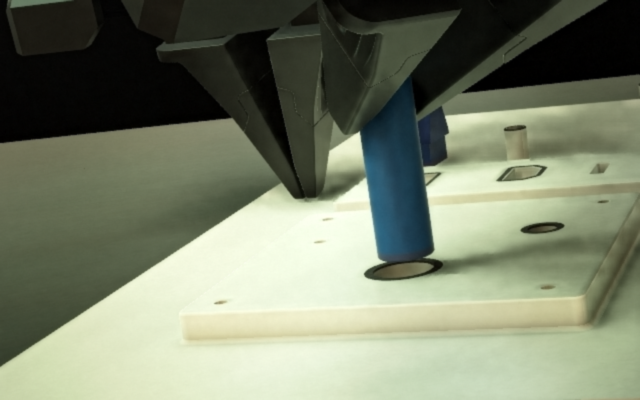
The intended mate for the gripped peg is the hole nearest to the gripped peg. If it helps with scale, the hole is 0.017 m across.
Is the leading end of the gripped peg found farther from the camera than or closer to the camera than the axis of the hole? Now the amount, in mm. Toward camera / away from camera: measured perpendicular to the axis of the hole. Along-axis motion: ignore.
3.9 mm closer
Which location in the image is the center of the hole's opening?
[403, 269]
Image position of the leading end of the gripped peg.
[406, 254]
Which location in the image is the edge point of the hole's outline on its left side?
[372, 273]
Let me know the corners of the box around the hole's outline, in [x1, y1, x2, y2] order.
[373, 260, 434, 277]
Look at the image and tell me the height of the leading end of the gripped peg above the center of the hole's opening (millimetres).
4.9
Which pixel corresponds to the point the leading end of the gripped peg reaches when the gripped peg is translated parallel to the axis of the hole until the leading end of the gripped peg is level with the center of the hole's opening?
[408, 271]
